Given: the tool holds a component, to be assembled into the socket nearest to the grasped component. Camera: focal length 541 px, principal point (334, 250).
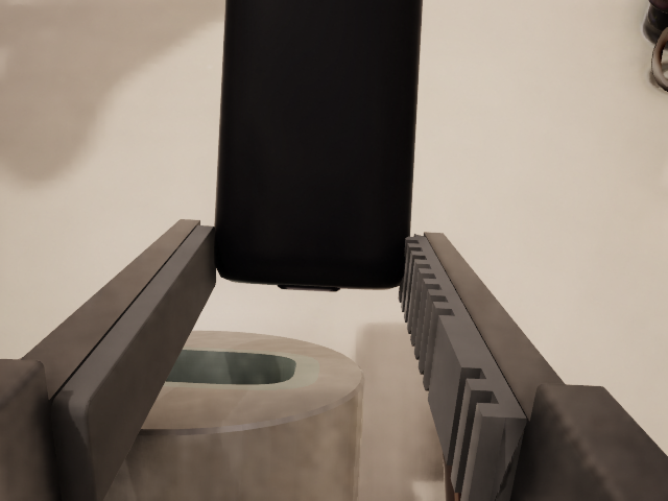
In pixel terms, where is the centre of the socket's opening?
(192, 364)

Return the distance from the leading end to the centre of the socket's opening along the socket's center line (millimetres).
15.6 mm

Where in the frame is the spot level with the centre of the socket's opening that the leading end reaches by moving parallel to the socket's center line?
(306, 369)

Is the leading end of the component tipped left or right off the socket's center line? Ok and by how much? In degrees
0 degrees

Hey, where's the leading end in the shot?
(310, 288)

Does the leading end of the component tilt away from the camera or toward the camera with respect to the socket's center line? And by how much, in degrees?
toward, 2 degrees

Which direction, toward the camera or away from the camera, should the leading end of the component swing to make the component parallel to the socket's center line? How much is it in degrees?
away, 2 degrees

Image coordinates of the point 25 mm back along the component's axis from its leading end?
(317, 155)
